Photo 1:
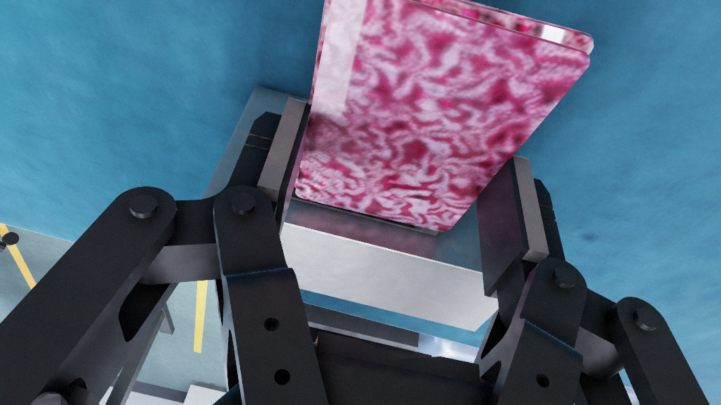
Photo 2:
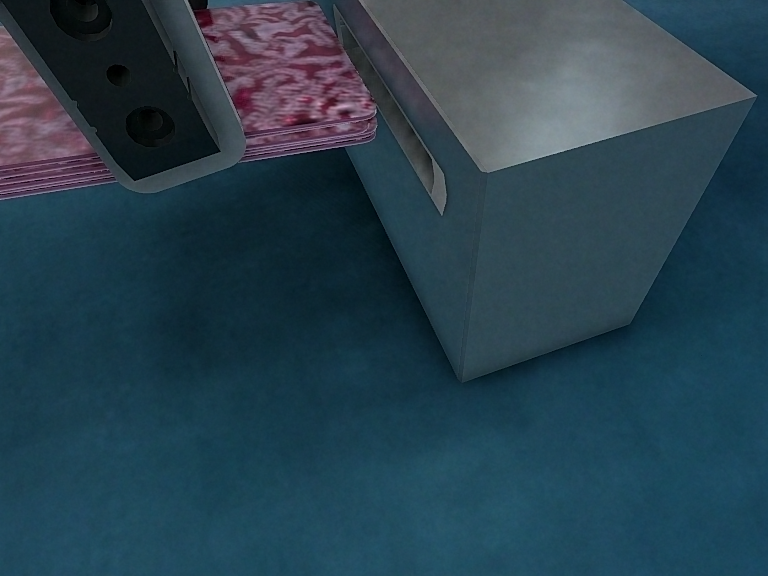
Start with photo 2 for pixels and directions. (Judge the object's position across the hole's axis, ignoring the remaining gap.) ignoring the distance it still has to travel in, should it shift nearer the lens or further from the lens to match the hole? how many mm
nearer the lens, 6.9 mm
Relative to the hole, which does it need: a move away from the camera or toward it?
toward
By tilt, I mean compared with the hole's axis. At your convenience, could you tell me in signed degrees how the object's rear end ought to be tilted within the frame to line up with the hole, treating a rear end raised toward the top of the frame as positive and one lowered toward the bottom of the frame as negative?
-6°
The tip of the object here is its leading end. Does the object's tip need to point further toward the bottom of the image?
No
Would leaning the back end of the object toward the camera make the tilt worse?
Yes
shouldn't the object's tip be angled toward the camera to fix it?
yes
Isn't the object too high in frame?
Yes
